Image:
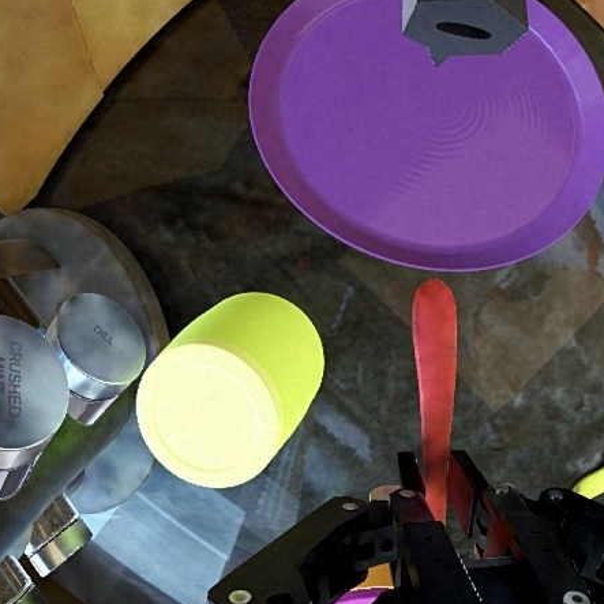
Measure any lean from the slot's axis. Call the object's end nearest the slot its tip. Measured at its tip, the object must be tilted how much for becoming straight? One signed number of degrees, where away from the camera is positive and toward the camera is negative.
-10°
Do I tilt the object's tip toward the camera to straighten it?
Yes.
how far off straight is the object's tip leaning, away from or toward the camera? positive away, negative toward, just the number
+10°
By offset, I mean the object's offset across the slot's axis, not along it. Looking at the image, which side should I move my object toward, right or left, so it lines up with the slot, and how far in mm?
Right, 10.0 mm
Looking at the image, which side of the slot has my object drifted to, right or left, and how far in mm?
Left, 10.0 mm
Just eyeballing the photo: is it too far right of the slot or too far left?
It's too far left.
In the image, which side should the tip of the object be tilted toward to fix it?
Right
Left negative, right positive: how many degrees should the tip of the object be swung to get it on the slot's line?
4°
